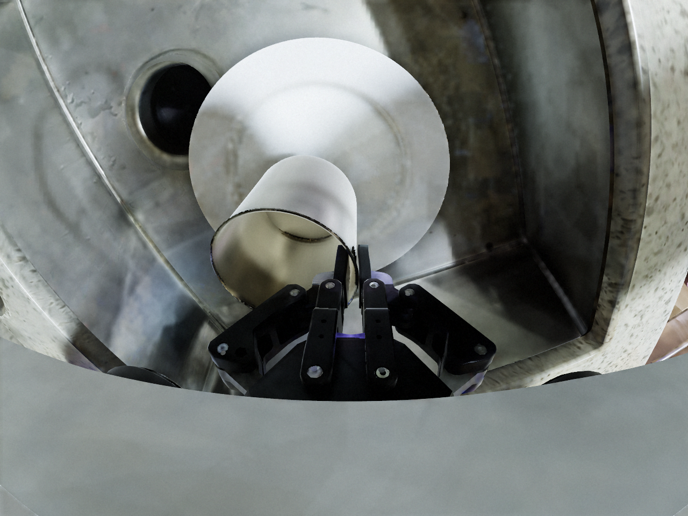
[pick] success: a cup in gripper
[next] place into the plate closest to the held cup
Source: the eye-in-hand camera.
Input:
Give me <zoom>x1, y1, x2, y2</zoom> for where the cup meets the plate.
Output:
<zoom>120, 40, 520, 440</zoom>
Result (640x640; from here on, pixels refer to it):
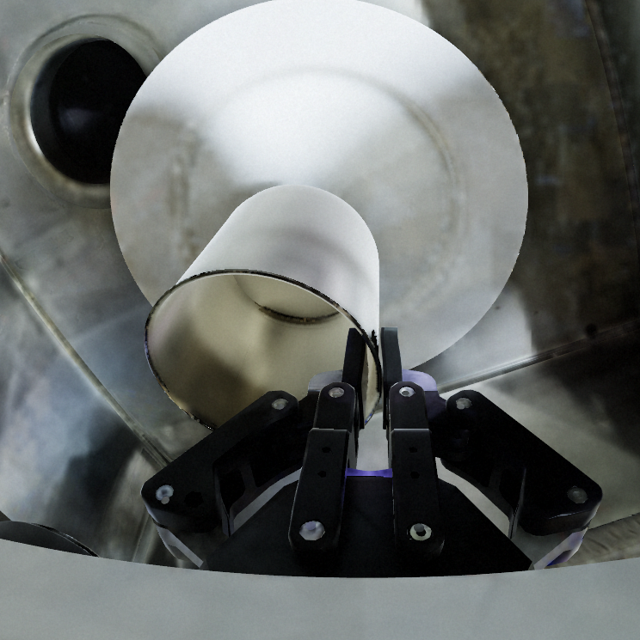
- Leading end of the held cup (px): (300, 256)
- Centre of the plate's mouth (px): (308, 222)
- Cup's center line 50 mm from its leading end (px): (284, 320)
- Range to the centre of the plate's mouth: 26.3 cm
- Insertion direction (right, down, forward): [0.01, -0.59, 0.81]
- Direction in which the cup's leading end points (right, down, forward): [0.05, -0.68, 0.73]
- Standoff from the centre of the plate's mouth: 12.6 mm
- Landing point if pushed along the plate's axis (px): (303, 245)
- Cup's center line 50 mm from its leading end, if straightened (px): (287, 308)
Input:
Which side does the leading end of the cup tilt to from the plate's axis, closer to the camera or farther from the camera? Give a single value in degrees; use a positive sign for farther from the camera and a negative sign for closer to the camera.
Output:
-7
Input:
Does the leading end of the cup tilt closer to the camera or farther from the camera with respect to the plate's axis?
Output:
Closer
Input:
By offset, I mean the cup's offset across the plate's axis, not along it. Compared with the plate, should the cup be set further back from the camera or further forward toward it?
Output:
Further forward
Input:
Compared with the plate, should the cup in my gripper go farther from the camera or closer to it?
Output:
It should go closer to the camera.
